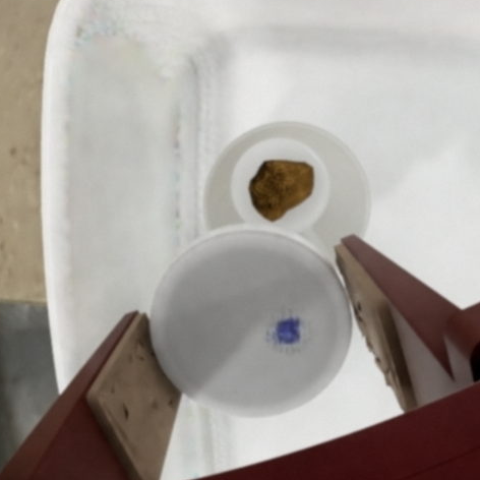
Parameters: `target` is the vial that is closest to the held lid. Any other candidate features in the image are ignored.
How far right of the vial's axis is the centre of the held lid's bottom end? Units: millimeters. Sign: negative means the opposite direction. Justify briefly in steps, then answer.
Leading end at (251, 317), vial at (287, 206)
Gap along the axis ≈ 8.0 mm
Pushed straight on, it lands at (252, 306)
Its miss has a component of 36.3 px left
Scale that way ≈ 4.24 px/mm
Offset = 36.3 / 4.24 = 8.6 mm
Answer: -8.6
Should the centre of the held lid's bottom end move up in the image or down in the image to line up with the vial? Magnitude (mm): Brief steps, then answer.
Leading end at (251, 317), vial at (287, 206)
Gap along the axis ≈ 8.0 mm
Pushed straight on, it lands at (252, 306)
Its miss has a component of 99.9 px down in the image
Scale that way ≈ 4.12 px/mm
Offset = 99.9 / 4.12 = 24.2 mm
Answer: 24.2 mm up
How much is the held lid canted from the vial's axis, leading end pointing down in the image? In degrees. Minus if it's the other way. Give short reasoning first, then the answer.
Leading end at (251, 317)
10 mm back along its center line: (250, 334)
If it were straight, that would be at (250, 334)
The difference has a component of 0.3 px up in the image
At about 4.44 px/mm, that's 0.3 / 4.44 = 0.1 mm
Its back end leans asin(0.1 / 10) = 1° that way, so its leading end points down in the image
Answer: 1
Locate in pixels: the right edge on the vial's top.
(372, 206)
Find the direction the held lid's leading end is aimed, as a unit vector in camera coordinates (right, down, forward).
[-0.05, -0.13, 0.99]
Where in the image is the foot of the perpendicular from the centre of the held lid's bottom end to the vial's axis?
(289, 211)
